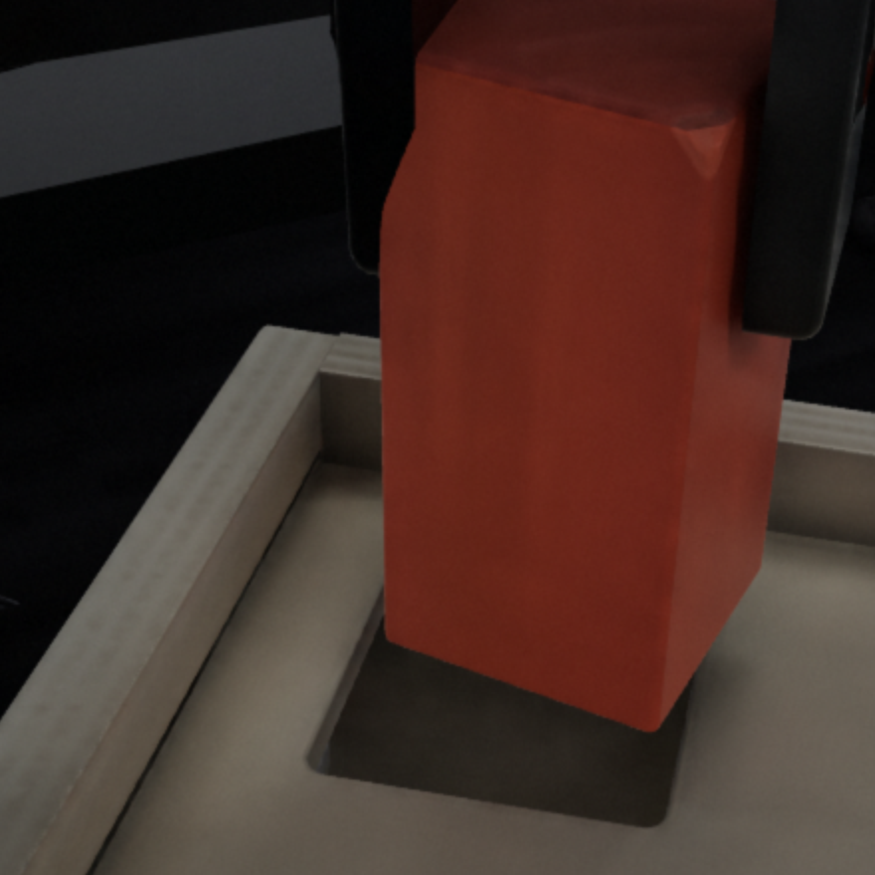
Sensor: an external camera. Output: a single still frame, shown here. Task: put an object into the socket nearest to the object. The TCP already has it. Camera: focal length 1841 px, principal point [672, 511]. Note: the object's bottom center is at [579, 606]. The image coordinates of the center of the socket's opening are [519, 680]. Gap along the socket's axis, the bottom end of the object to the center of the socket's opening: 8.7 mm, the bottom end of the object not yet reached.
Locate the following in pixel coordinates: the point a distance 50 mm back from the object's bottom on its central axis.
[606, 141]
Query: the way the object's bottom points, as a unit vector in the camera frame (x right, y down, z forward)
[-0.07, 0.81, 0.58]
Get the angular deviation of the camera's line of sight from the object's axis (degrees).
51°
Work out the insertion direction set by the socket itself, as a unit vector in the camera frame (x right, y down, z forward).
[-0.09, 0.81, 0.58]
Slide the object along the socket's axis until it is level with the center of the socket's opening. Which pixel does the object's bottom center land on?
[574, 672]
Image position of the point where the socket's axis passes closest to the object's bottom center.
[523, 613]
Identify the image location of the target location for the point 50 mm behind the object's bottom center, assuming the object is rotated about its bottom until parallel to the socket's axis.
[616, 142]
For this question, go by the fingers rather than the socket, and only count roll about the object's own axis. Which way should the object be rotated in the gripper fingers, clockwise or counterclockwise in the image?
Counterclockwise
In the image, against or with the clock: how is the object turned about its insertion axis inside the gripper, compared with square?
with the clock
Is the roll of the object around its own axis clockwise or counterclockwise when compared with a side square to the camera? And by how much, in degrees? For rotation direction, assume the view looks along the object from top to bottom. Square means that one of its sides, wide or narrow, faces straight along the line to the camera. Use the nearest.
Clockwise, 23°
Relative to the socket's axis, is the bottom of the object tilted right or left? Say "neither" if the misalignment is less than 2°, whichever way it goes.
neither
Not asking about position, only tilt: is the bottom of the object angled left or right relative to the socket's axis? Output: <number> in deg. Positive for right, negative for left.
1
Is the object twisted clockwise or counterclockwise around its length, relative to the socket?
Clockwise
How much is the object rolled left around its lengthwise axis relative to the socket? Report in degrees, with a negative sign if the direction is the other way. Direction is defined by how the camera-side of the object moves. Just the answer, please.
14
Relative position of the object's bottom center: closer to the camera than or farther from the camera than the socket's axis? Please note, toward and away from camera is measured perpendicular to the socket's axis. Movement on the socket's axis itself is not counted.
Farther
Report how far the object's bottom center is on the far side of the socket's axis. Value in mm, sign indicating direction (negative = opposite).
1.7
